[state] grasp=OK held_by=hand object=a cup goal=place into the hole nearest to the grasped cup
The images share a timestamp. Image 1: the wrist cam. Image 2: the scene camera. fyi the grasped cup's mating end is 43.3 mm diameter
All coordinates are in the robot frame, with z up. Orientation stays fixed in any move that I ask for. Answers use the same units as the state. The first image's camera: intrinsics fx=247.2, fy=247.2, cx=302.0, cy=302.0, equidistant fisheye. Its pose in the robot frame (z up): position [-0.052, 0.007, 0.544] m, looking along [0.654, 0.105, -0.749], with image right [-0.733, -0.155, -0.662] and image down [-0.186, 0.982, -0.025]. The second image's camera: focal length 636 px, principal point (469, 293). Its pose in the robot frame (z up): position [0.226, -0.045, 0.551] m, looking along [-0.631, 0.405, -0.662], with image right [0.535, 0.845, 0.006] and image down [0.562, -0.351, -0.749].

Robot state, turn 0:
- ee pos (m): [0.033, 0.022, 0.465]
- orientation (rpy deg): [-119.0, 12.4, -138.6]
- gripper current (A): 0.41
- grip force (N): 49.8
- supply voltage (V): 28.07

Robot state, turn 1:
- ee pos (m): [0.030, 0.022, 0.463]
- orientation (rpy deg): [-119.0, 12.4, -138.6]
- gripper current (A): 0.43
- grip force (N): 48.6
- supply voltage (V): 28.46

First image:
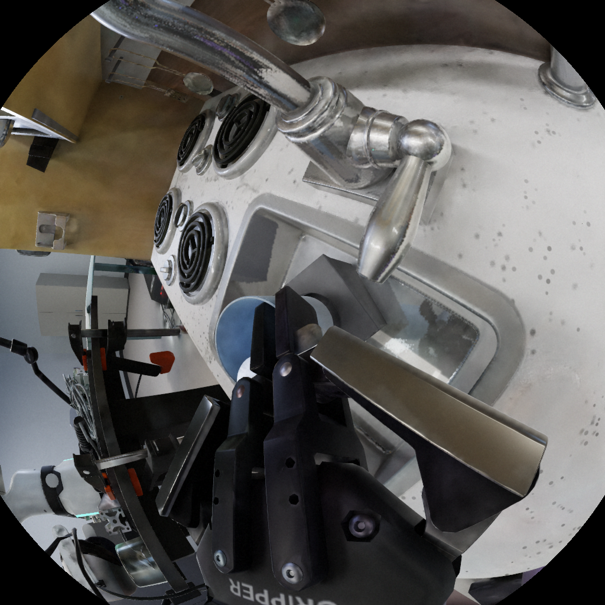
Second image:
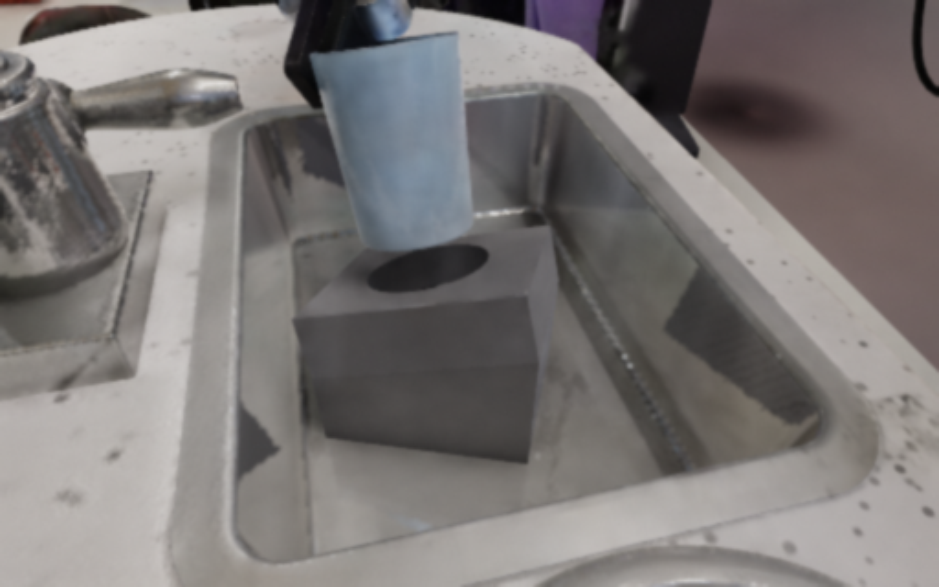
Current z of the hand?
0.463
